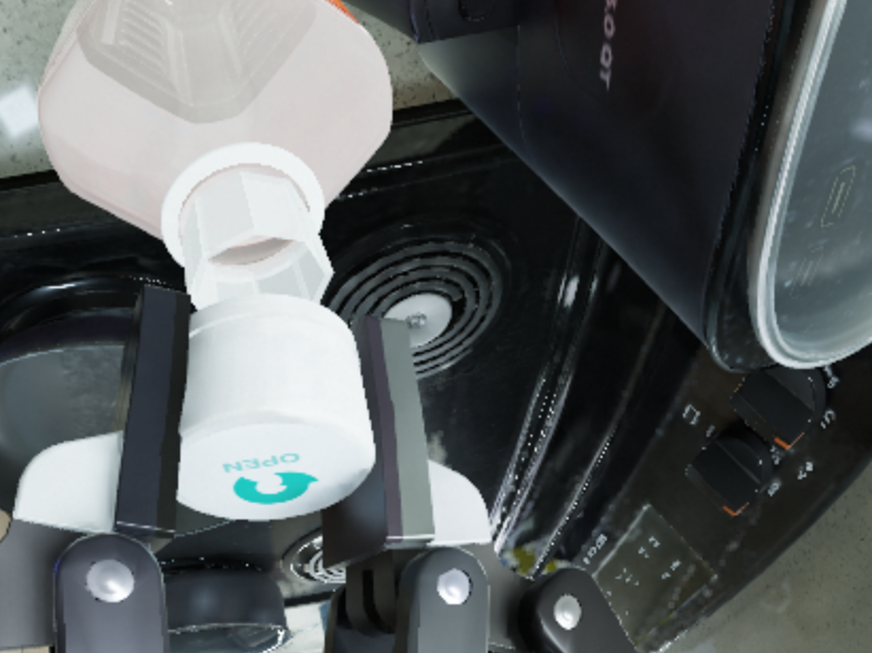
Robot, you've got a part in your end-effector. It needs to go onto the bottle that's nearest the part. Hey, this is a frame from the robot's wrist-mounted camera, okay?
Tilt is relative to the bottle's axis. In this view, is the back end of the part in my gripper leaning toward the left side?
Yes
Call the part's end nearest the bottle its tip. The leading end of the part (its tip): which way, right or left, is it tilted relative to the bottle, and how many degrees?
Right, 4°
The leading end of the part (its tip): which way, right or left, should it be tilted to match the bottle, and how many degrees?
Left, 4°
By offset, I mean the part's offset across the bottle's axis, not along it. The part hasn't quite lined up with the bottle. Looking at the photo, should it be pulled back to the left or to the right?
It should be pulled back to the right.
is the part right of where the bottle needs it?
no
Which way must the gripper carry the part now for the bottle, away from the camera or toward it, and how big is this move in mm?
Toward the camera, 4.2 mm.
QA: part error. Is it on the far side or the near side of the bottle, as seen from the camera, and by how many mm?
Far side, 4.2 mm
